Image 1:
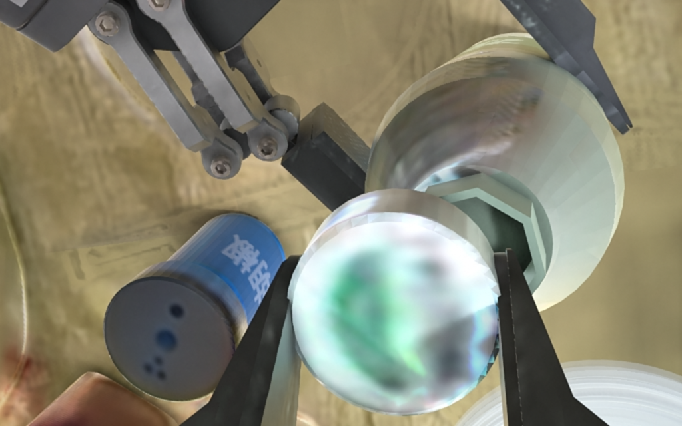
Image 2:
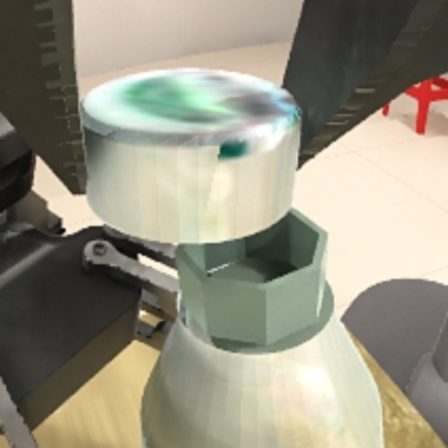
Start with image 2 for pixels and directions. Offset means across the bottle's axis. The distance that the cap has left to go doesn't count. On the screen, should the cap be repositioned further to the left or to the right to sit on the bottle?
It should be repositioned further to the right.
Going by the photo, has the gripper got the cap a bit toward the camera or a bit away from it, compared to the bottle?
A bit toward the camera, 1.6 mm.
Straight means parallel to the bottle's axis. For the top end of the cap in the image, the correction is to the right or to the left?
left
